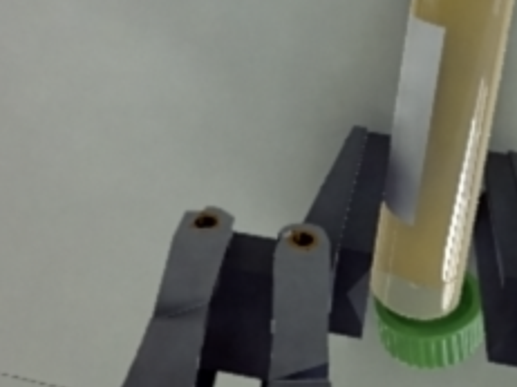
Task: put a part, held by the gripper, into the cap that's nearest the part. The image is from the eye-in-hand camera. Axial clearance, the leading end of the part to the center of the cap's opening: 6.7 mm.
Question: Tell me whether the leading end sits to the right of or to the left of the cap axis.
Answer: Left

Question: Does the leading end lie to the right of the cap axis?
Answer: No

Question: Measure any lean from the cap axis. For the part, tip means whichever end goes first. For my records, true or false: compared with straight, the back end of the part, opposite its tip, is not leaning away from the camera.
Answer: True

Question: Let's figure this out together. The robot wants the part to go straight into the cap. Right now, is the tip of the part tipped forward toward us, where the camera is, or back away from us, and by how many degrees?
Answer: Back away from us, 2 degrees.

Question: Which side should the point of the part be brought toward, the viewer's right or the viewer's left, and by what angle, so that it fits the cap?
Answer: The viewer's right, 14°

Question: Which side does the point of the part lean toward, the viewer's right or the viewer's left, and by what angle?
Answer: The viewer's left, 14°

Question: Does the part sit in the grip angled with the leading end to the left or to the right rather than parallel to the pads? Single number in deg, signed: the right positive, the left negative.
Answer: 0

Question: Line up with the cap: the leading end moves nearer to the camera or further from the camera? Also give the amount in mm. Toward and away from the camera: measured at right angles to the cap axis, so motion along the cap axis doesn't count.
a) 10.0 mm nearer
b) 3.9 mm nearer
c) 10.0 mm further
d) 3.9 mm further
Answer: d

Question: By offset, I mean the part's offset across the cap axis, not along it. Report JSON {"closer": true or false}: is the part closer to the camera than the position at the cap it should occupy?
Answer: {"closer": true}

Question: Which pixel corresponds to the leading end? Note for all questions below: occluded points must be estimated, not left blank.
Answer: [414, 286]

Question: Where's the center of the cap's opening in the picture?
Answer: [428, 295]

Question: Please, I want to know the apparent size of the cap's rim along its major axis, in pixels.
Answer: 90 px

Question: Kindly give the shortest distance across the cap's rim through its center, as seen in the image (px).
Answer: 62 px

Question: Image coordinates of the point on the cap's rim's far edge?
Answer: [424, 266]

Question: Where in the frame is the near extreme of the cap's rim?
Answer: [432, 329]

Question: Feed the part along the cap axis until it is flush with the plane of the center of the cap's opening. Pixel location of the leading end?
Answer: [416, 305]

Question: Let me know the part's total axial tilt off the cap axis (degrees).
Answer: 14°
